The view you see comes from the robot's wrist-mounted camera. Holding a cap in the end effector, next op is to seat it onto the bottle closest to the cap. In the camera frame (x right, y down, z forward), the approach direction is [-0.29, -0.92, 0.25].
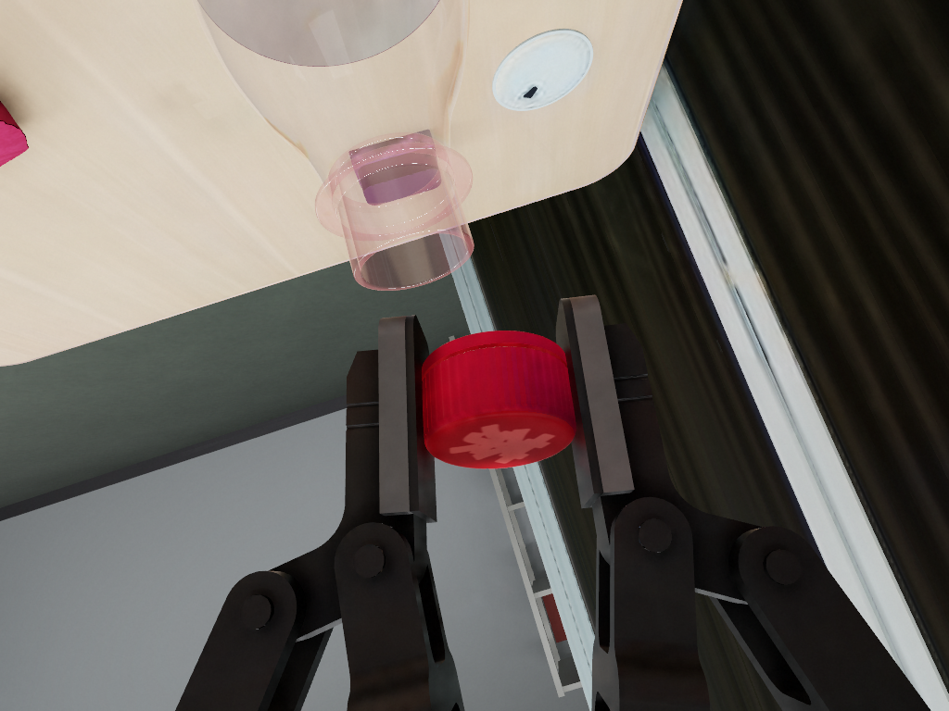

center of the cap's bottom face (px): (494, 369)
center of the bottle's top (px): (415, 263)
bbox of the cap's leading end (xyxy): [421, 329, 566, 401]
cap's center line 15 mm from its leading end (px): (500, 438)
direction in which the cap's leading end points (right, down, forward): [-0.07, -0.86, 0.51]
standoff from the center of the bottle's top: 2.4 cm
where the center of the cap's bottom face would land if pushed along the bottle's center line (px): (460, 264)
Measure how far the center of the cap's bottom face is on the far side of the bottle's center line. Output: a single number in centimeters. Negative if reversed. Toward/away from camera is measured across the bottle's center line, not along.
0.7
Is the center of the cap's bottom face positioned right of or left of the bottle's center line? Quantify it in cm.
right, 0.9 cm
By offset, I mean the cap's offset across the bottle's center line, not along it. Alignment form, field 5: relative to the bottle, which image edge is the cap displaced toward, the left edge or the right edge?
Right edge
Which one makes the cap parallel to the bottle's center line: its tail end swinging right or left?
right
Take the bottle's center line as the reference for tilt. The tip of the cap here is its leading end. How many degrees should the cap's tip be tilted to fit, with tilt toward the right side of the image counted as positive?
-11°
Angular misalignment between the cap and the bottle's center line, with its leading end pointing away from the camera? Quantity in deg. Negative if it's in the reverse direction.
17
